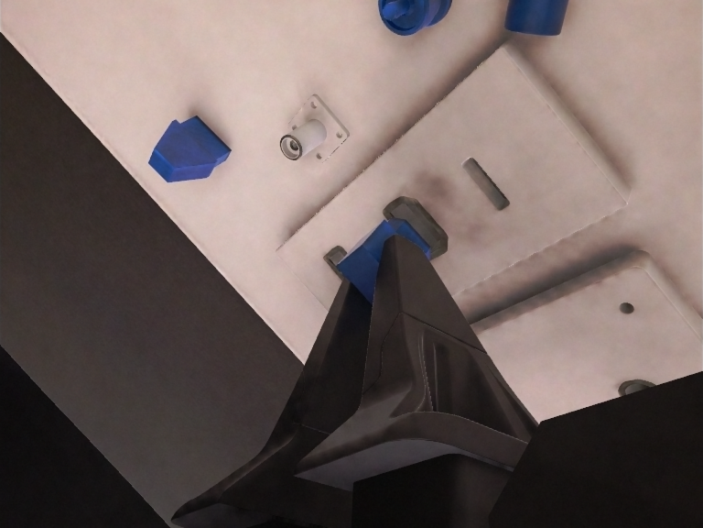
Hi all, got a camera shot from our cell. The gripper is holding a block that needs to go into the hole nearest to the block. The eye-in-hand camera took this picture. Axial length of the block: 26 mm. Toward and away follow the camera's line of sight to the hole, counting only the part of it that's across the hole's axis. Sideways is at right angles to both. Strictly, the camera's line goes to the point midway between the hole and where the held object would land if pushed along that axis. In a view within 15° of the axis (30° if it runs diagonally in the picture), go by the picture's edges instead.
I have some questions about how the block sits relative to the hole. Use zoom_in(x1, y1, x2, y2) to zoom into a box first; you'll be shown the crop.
zoom_in(340, 180, 480, 320)
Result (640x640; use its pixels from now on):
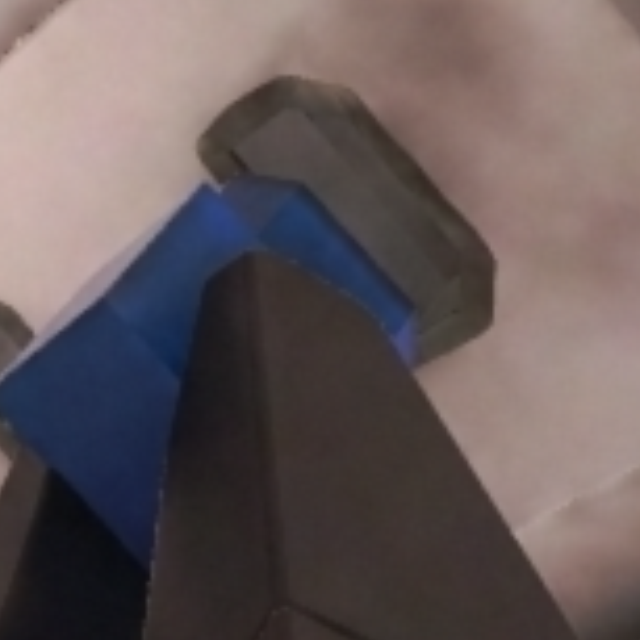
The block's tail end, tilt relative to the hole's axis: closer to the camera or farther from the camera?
Closer
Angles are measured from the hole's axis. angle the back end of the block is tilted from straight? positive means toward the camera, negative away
+4.9°
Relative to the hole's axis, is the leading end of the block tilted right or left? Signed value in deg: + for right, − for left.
-1.4
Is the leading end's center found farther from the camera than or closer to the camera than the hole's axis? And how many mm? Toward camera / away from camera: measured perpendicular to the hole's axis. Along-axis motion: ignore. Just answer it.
Closer, 1 mm
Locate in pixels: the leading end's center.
(315, 278)
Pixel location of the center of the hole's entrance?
(357, 219)
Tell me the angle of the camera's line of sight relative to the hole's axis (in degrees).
38.6°
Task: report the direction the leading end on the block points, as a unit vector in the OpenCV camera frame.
[0.44, -0.49, 0.75]
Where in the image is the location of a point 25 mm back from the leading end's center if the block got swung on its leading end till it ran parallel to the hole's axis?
(138, 486)
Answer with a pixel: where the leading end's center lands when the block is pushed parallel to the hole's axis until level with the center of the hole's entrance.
(366, 218)
